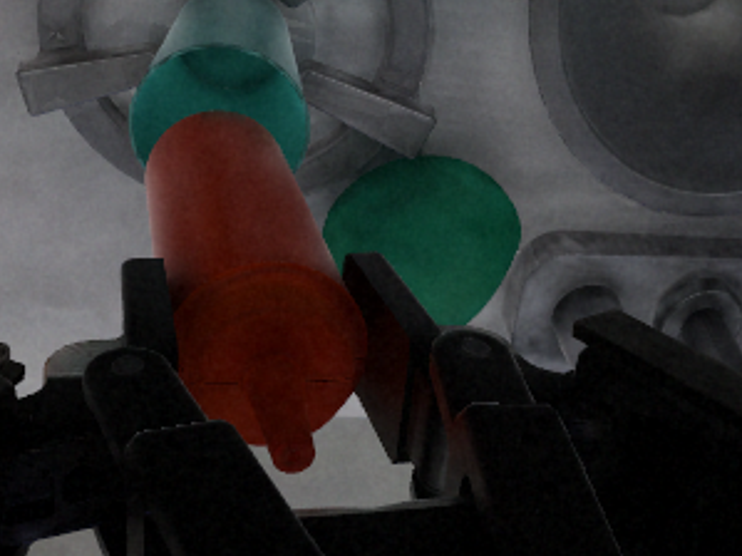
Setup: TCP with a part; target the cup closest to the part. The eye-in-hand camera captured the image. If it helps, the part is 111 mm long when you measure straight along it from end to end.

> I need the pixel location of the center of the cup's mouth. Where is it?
[218, 128]
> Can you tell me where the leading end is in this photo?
[215, 176]
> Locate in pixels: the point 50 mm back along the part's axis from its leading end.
[241, 266]
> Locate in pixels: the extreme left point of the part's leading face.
[145, 170]
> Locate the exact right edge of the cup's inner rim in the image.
[305, 141]
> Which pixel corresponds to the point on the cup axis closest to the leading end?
[213, 169]
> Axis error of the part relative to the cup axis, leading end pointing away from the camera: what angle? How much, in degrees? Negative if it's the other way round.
10
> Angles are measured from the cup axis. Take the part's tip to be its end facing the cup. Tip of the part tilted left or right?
Left
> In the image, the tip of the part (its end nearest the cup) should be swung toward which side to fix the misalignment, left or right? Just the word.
right
